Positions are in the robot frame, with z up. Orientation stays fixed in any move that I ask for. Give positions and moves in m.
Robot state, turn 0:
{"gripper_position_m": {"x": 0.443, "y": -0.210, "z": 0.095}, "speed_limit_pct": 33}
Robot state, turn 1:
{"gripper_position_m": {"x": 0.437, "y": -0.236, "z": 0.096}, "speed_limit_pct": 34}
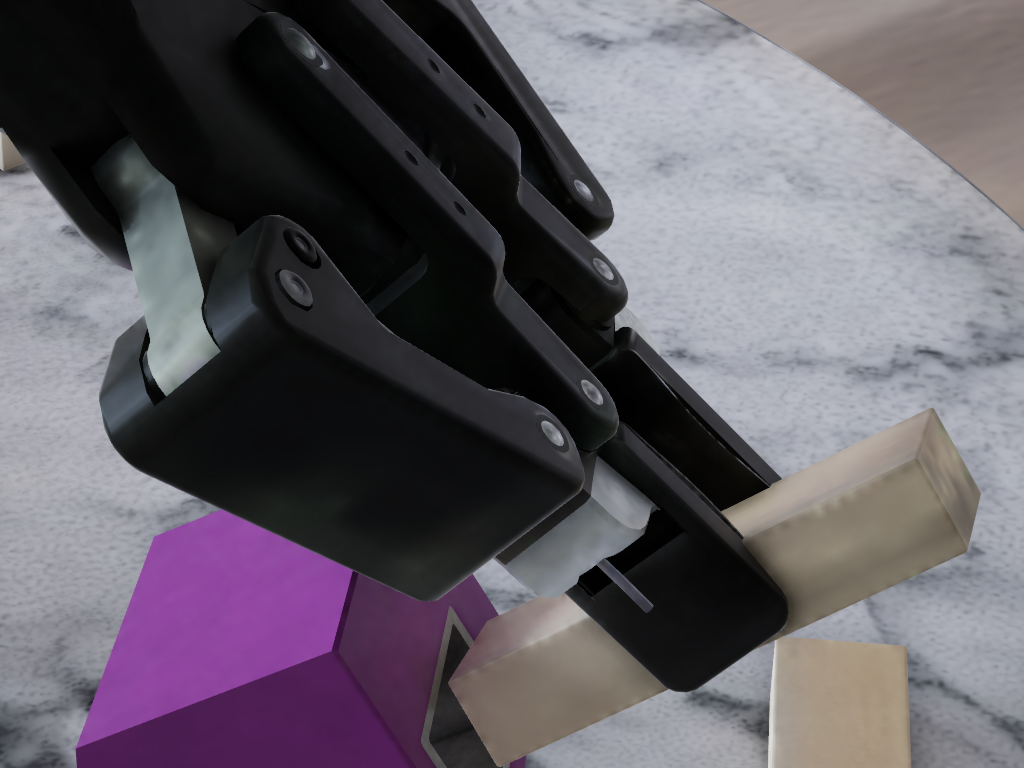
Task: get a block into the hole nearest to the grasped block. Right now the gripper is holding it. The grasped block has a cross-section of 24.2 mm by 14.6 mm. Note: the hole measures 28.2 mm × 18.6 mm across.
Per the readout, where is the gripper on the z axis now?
0.096
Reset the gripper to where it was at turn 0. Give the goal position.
{"x": 0.443, "y": -0.210, "z": 0.095}
